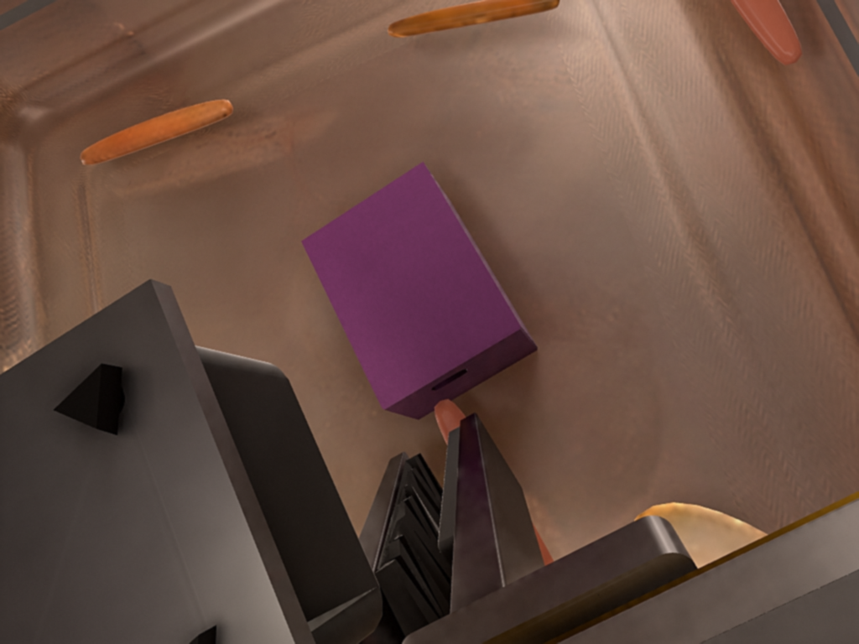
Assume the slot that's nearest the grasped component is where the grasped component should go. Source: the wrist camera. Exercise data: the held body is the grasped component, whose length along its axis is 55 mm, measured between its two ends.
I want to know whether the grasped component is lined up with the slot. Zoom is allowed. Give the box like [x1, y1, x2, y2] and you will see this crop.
[380, 320, 490, 430]
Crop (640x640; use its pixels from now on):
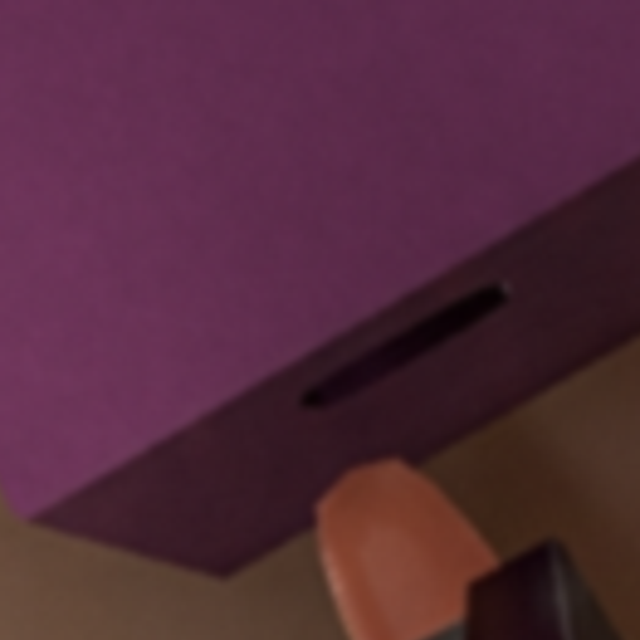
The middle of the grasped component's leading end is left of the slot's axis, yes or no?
Yes
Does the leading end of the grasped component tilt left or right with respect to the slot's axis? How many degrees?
Left, 3°
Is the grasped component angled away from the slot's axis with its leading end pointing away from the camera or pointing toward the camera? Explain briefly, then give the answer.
If it were straight, the grasped component would be seen about 76° from end-on
It's seen about 85° from end-on
Its rear end leans 85 - 76 = 9° away from the camera, so its leading end points toward the camera
=> Toward
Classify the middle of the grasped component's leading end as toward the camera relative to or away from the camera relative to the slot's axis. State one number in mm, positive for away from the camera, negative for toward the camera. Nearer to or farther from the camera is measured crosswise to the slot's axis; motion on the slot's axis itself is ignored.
5.9
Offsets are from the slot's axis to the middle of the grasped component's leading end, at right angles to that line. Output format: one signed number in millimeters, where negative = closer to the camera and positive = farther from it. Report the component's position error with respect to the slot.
5.9
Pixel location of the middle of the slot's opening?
(405, 347)
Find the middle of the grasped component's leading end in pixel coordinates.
(351, 469)
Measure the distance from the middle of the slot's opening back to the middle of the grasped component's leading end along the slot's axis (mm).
1.6 mm
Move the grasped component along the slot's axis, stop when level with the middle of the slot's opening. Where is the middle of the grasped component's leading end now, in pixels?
(332, 432)
